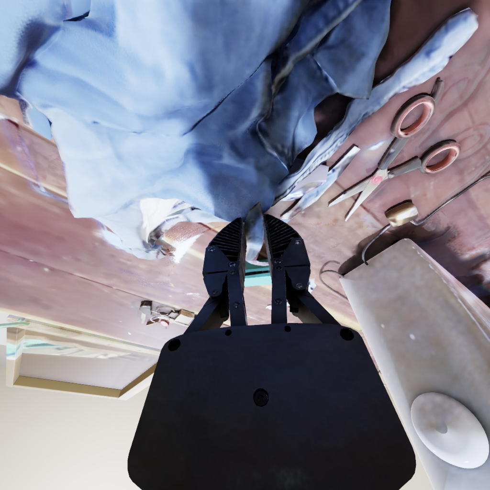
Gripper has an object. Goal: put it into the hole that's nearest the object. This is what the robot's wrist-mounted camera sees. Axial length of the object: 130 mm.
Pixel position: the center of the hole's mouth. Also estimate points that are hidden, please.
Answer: (255, 272)

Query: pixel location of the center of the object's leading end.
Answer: (265, 265)

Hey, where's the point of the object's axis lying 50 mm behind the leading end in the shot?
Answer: (263, 248)

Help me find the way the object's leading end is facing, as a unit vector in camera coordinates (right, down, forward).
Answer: [0.15, 0.47, 0.87]

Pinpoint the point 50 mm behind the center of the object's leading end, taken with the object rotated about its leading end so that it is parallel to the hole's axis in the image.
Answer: (262, 247)

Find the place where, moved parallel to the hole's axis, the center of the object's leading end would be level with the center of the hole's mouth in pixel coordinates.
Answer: (265, 265)

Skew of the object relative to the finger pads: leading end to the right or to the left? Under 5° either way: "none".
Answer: none

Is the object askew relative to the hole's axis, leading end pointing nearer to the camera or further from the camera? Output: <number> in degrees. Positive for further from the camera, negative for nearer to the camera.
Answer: 2

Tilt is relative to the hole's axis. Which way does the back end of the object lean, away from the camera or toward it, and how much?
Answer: Toward the camera, 2 degrees.

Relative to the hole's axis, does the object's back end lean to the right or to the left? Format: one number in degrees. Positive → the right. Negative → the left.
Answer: 1

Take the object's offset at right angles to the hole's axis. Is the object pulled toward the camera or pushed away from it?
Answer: pushed
